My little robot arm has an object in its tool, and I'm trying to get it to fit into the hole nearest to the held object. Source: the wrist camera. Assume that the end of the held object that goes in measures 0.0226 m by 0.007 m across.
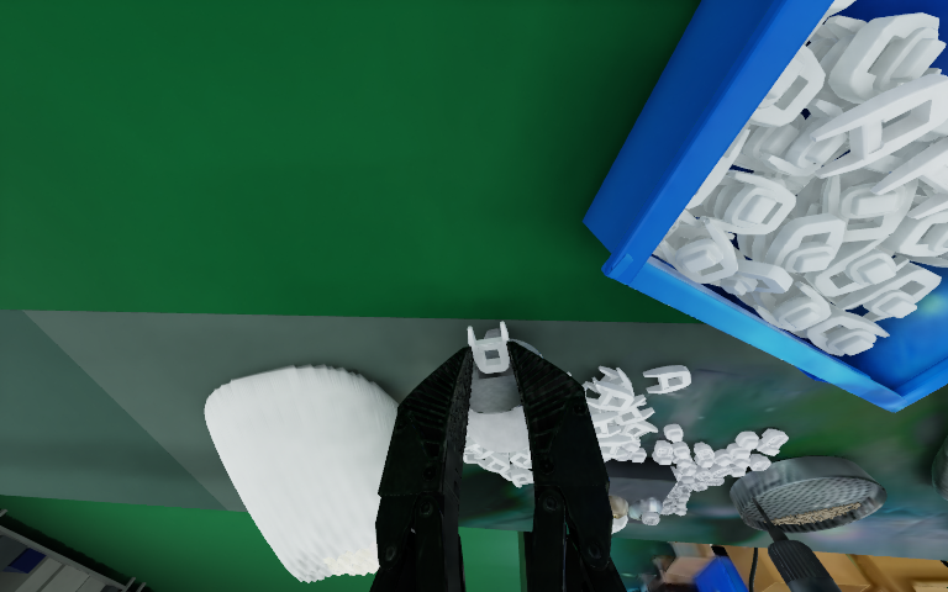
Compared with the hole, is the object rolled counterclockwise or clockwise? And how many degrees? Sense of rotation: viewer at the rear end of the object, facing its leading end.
counterclockwise, 1°

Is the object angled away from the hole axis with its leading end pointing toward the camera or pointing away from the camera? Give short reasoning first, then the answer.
If it were straight, the object would be seen about 45° from end-on
It's seen about 54° from end-on
Its rear end leans 54 - 45 = 9° away from the camera, so its leading end points toward the camera
Final answer: toward

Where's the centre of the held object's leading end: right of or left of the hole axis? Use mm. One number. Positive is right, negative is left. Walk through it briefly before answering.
Leading end at [495, 369], hole at [495, 370]
Gap along the axis ≈ 2.3 mm
Pushed straight in, it lands at [496, 372]
Its miss has a component of 0.0 px right
Scale that way ≈ 1.64 px/mm
Offset = 0.0 / 1.64 = 0.0 mm
Final answer: 0.0

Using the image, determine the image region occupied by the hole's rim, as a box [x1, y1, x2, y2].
[473, 361, 517, 380]

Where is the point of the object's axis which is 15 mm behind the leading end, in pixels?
[490, 348]

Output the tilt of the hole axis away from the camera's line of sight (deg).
45°

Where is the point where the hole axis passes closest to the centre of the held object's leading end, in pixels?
[494, 367]
